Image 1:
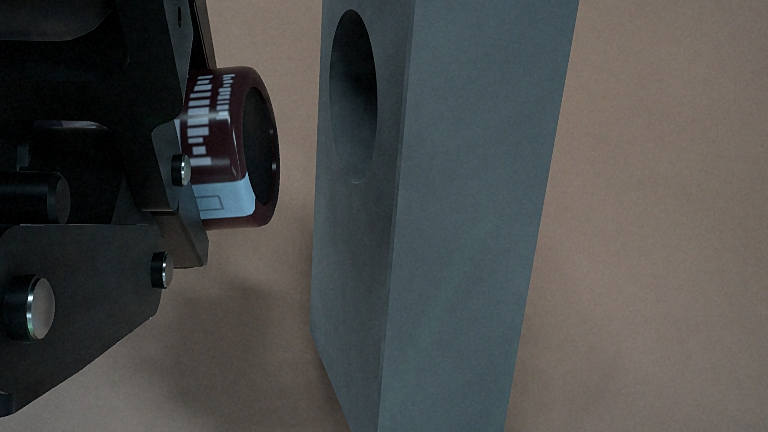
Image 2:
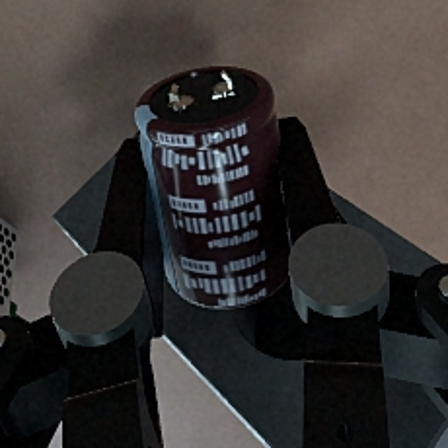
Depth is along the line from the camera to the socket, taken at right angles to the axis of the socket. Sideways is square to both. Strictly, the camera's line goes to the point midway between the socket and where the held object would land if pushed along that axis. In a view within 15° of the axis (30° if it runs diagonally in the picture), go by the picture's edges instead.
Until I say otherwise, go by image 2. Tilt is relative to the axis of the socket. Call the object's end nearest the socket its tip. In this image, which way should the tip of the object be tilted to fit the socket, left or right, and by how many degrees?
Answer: Right, 17 degrees

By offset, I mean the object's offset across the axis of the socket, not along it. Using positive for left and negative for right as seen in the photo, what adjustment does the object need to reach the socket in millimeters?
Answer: -11.1 mm

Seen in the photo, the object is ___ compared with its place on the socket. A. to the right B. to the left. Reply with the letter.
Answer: B

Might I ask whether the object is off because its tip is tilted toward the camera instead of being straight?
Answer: Yes
